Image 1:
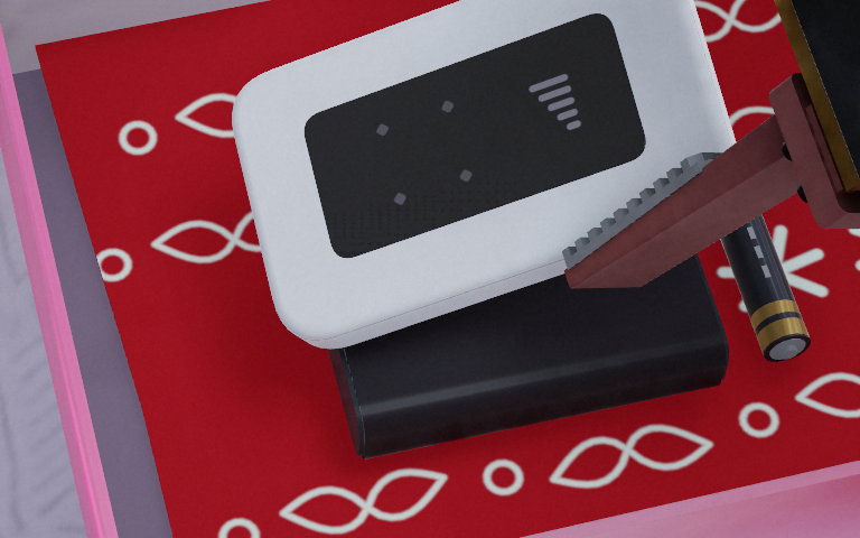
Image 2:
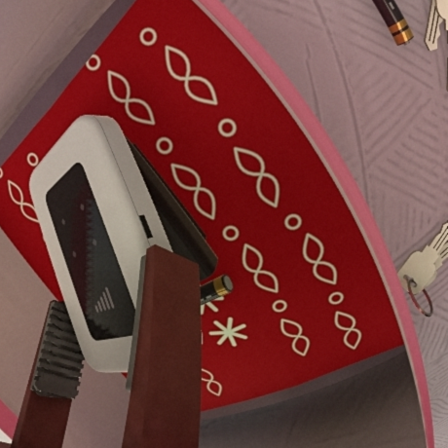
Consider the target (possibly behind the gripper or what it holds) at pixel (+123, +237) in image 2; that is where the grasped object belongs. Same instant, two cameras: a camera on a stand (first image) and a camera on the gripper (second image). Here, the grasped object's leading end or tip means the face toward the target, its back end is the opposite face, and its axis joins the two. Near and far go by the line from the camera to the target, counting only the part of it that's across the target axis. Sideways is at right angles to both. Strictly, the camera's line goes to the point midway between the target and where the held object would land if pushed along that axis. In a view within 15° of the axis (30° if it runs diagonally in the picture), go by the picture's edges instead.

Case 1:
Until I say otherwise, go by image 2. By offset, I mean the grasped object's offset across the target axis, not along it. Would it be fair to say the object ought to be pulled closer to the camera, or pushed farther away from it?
pushed

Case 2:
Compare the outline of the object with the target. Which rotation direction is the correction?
Counterclockwise

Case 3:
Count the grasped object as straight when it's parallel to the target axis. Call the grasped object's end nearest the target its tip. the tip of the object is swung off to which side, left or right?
right

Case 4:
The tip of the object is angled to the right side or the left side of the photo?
It is angled to the right side.

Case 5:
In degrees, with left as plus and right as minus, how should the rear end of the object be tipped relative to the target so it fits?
-26°
